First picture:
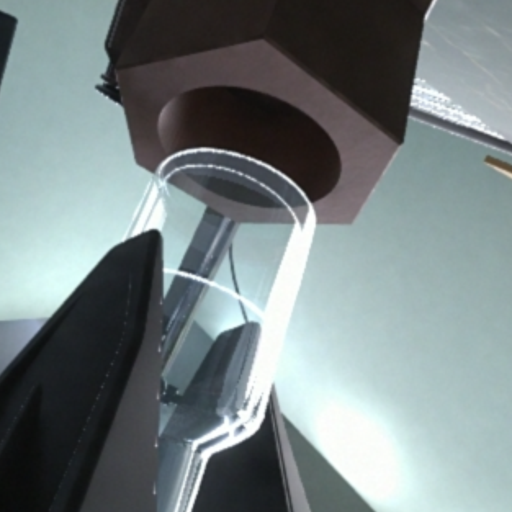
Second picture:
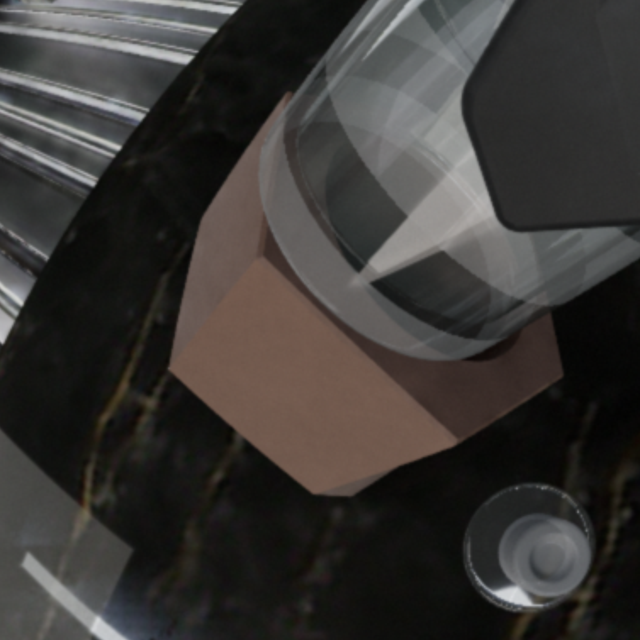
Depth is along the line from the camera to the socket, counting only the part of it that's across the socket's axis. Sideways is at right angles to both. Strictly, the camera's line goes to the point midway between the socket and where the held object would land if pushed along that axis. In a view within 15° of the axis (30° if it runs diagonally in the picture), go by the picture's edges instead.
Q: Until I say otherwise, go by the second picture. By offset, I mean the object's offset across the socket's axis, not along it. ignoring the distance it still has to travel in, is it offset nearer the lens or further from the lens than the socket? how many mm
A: nearer the lens, 14 mm
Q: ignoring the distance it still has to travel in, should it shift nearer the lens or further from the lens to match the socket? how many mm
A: further from the lens, 14 mm
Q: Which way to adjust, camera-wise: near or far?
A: Far.
